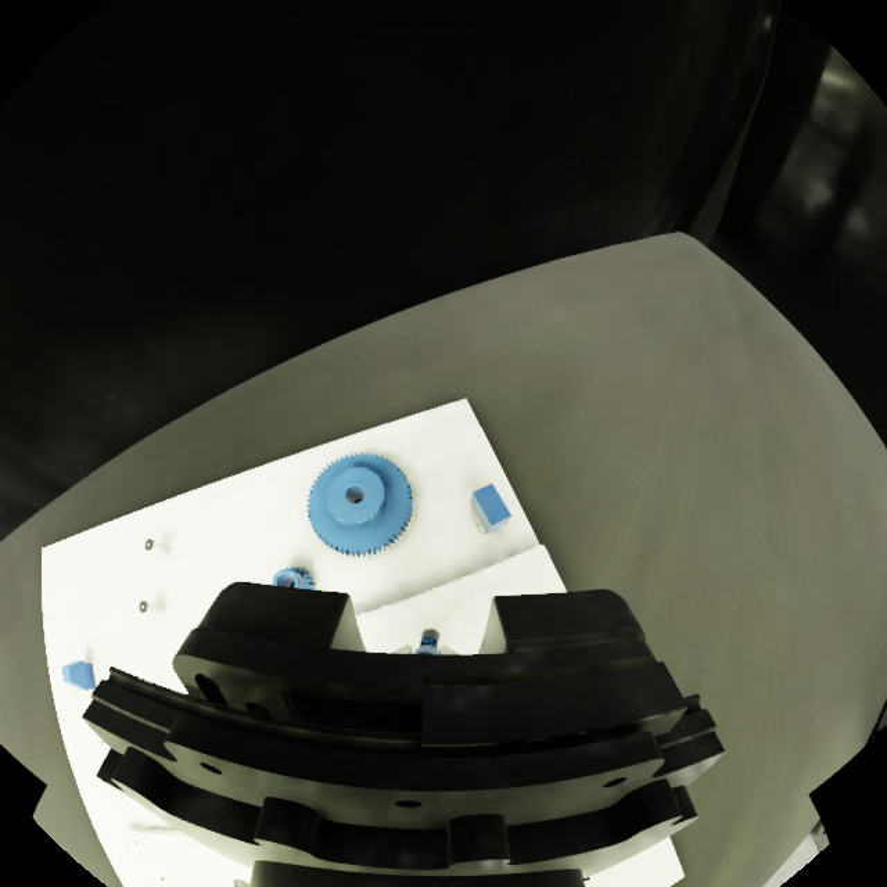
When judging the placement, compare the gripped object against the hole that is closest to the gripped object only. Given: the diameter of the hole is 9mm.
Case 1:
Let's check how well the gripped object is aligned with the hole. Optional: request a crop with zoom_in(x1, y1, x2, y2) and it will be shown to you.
zoom_in(340, 570, 480, 710)
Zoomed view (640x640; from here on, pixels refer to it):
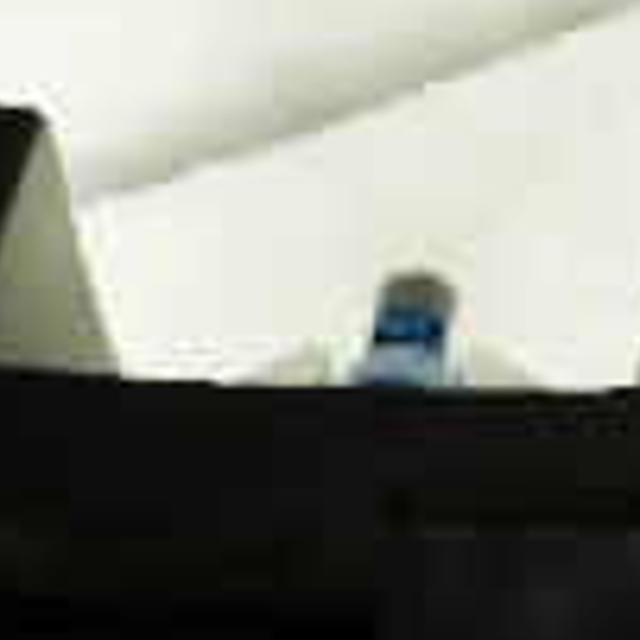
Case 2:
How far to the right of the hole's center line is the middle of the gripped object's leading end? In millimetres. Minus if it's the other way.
-1
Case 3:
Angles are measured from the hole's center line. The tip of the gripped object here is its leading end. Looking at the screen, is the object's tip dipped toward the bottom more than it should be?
No
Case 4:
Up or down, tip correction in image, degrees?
Down 19°
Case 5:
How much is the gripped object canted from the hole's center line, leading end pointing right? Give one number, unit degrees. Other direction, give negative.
2
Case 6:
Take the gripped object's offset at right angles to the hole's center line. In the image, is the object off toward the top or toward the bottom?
Bottom
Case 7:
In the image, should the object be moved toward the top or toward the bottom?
Top
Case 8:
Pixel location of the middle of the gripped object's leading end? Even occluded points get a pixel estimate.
(409, 337)
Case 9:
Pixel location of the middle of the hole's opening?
(415, 305)
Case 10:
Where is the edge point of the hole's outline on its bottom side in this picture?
(415, 344)
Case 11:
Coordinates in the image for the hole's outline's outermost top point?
(415, 265)
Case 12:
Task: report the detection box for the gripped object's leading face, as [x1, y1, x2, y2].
[370, 301, 448, 372]
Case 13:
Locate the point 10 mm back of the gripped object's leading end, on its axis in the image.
(404, 369)
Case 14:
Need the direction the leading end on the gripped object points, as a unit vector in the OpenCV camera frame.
[0.01, 0.18, 0.98]
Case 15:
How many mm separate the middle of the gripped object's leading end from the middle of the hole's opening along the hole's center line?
Unclear from nearly end-on: probably 0 to 21 mm. A side view would help.
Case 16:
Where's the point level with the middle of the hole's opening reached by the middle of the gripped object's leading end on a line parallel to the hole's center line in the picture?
(410, 336)
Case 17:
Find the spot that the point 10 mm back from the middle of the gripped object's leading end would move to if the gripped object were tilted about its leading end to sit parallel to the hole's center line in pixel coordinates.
(407, 339)
